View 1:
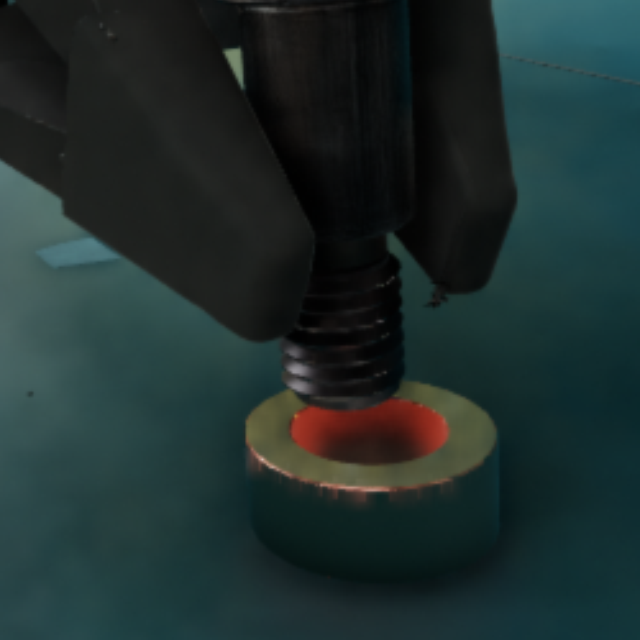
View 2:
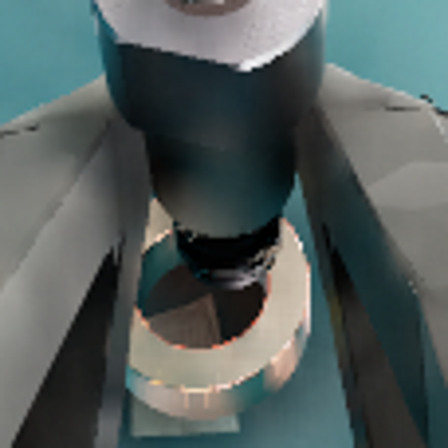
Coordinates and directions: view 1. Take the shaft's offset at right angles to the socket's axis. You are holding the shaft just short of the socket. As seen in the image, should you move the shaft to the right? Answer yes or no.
Yes

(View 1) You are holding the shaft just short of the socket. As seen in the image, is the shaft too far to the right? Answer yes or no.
No

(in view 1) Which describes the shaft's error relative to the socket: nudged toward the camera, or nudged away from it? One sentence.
It's nudged toward the camera.

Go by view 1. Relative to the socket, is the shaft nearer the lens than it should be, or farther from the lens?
Nearer
